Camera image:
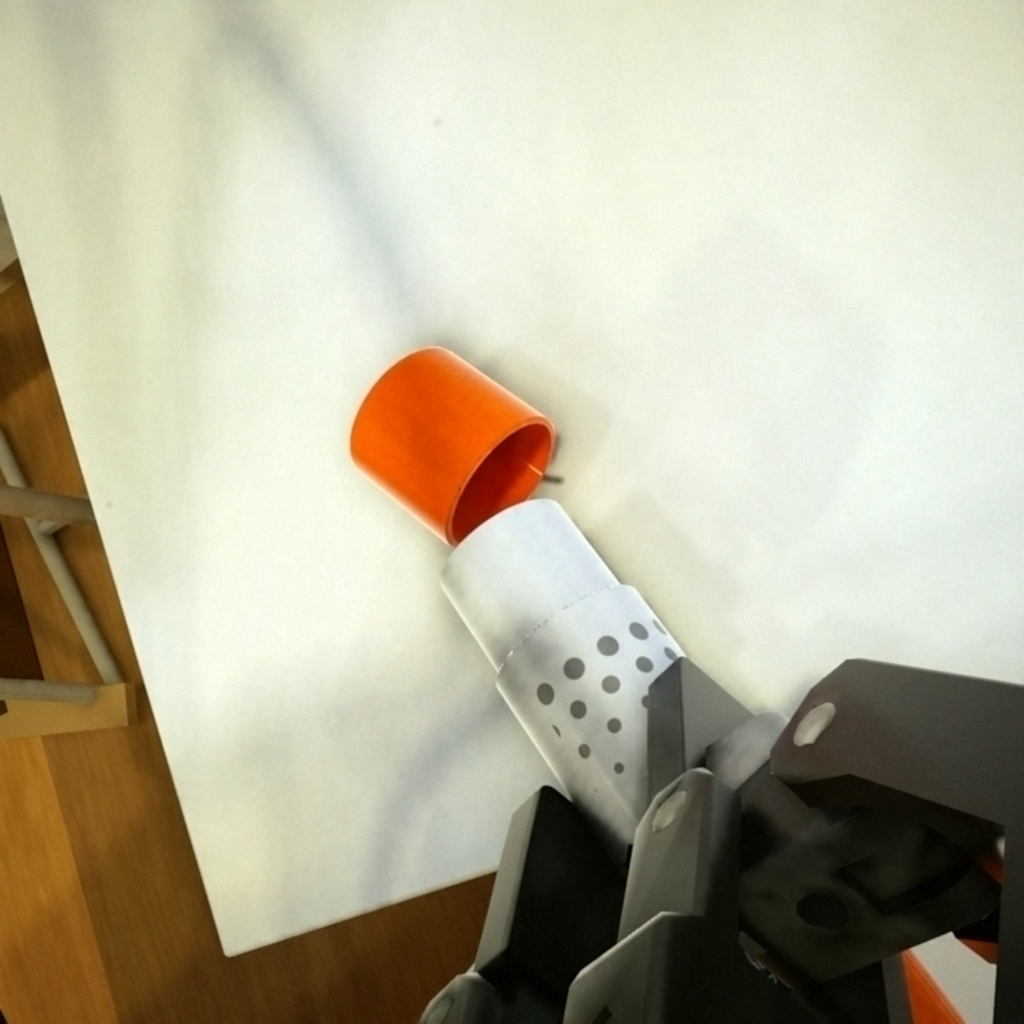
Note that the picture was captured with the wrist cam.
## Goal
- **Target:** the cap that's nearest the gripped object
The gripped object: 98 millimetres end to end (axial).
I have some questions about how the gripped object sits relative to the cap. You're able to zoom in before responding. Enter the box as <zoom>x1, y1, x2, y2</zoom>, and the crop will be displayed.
<zoom>270, 240, 840, 810</zoom>
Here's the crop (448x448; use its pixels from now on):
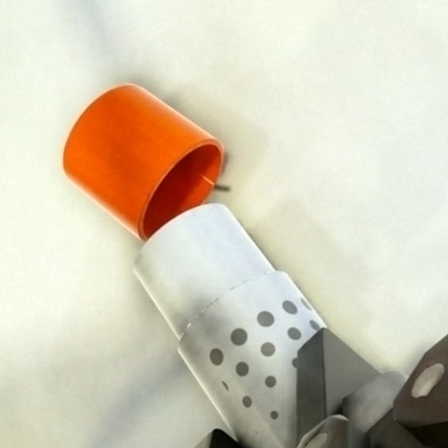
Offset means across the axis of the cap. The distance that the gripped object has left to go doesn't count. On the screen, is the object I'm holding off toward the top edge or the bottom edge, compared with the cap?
bottom
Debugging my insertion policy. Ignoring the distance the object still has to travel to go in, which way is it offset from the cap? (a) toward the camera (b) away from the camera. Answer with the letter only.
a
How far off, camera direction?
2.9 mm too close to the camera.
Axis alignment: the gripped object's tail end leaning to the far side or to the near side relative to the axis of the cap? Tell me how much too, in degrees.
Near side, 3.3 degrees
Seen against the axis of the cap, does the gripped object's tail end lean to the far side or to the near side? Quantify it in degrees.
Near side, 3.3 degrees
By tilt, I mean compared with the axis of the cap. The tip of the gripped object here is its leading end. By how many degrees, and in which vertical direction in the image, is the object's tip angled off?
15.0° up
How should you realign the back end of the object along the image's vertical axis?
Tilt it up
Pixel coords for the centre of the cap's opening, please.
[182, 193]
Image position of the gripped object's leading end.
[182, 241]
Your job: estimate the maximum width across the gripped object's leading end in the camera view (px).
112 px
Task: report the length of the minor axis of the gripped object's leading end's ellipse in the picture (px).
45 px
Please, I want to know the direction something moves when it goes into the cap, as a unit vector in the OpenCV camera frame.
[-0.74, -0.56, 0.38]
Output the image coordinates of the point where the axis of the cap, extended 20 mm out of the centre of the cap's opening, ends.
[253, 246]
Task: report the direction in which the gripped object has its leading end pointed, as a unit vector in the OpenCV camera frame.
[-0.54, -0.73, 0.42]
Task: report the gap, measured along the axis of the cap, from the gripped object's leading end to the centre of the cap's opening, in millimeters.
7.9 mm
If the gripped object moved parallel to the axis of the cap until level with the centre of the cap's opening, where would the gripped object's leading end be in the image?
[154, 220]
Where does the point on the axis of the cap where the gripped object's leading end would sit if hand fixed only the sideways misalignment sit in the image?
[210, 213]
